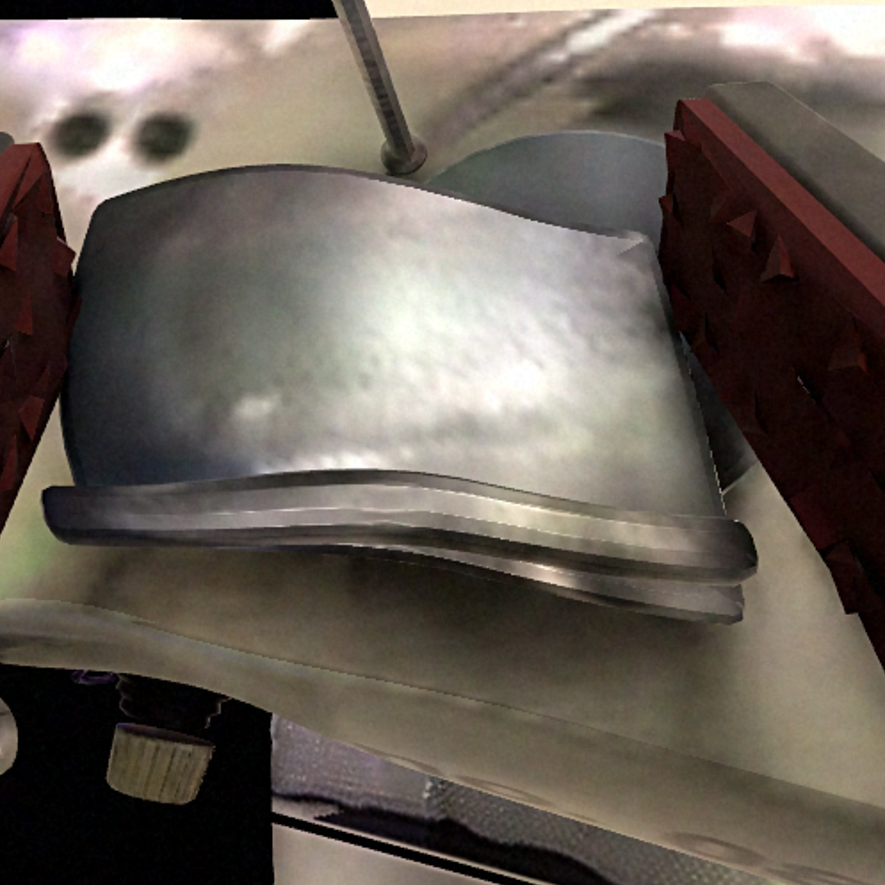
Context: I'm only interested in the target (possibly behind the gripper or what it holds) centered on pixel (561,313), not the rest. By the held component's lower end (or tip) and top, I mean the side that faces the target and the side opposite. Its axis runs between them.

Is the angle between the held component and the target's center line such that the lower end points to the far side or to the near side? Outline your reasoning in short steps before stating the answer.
If it were straight, the held component would be seen about 20° from end-on
It's seen about 22° from end-on
Its top leans 22 - 20 = 2° to the far side, so its lower end points to the near side
=> Near side

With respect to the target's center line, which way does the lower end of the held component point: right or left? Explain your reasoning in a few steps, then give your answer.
Lower end at (385, 360)
10 mm back along its center line: (383, 304)
If it were straight, that would be at (354, 318)
The difference has a component of 31.9 px right
At about 14.78 px/mm, that's 31.9 / 14.78 = 2.2 mm
Its top leans asin(2.2 / 10) = 13° that way, so its lower end points left
=> Left

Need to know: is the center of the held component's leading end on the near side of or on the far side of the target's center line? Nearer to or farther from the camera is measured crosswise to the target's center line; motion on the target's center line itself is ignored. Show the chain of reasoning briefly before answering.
Lower end at (385, 360), target at (561, 313)
Gap along the axis ≈ 14.4 mm
Pushed straight on, it lands at (419, 405)
Its miss has a component of 35.4 px to the near side
Scale that way ≈ 10.69 px/mm
Offset = 35.4 / 10.69 = 3.3 mm
=> Near side

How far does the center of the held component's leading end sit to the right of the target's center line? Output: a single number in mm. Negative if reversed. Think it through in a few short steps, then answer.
Lower end at (385, 360), target at (561, 313)
Gap along the axis ≈ 14.4 mm
Pushed straight on, it lands at (419, 405)
Its miss has a component of 165.6 px left
Scale that way ≈ 11.09 px/mm
Offset = 165.6 / 11.09 = 14.9 mm
=> -14.9
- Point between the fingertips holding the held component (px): (365, 219)
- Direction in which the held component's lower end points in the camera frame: [0.03, 0.49, 0.87]
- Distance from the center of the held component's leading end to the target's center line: 15.3 mm
